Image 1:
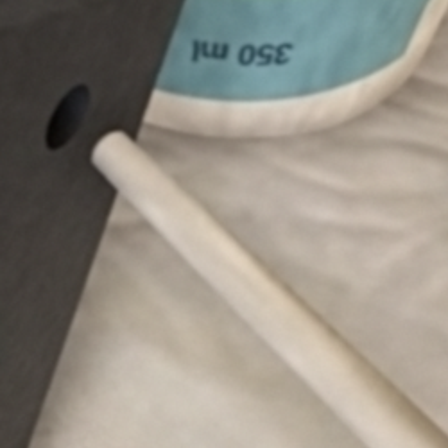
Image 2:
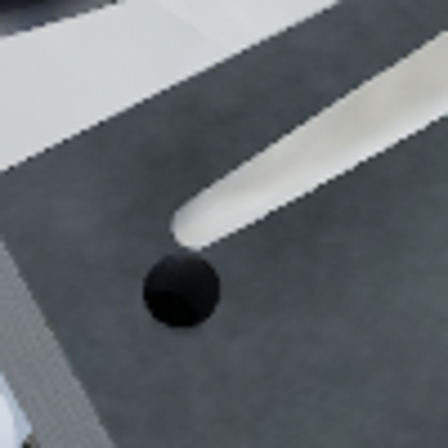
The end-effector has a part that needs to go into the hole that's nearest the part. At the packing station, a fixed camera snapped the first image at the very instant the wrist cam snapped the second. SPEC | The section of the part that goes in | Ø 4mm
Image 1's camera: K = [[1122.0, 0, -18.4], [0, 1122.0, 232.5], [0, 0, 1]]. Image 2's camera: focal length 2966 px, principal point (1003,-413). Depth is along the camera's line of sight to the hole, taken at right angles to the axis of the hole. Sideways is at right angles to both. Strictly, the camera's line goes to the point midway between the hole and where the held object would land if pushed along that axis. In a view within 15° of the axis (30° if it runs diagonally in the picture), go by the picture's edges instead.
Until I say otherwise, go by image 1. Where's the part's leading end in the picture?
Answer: (103,143)
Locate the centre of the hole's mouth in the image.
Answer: (67,117)
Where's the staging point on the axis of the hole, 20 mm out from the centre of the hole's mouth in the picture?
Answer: (289,240)
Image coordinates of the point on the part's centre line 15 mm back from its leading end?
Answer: (232,269)
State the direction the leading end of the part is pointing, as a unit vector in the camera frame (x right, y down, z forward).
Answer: [-0.62, -0.68, 0.40]
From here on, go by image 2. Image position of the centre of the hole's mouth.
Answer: (182,290)
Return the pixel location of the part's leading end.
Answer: (191,227)
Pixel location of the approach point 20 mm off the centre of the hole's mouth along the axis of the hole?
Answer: (221,223)
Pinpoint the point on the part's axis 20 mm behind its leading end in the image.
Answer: (297,163)
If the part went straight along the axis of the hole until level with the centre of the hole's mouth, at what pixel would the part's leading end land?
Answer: (187,234)
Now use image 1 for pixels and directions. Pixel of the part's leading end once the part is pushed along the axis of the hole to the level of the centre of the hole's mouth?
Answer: (84,132)
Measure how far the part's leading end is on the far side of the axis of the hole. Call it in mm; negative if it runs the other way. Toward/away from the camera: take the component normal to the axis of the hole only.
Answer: 4.4
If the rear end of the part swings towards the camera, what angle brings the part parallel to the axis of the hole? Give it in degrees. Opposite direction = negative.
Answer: -1.4
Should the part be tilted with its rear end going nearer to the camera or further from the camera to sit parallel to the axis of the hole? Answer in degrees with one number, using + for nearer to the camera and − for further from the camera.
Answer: -1.4
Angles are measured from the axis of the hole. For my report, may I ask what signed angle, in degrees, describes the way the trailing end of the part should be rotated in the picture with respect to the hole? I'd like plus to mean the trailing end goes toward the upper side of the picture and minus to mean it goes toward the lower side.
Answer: +13.9°
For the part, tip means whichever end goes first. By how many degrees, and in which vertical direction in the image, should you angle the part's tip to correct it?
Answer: 13.9° down
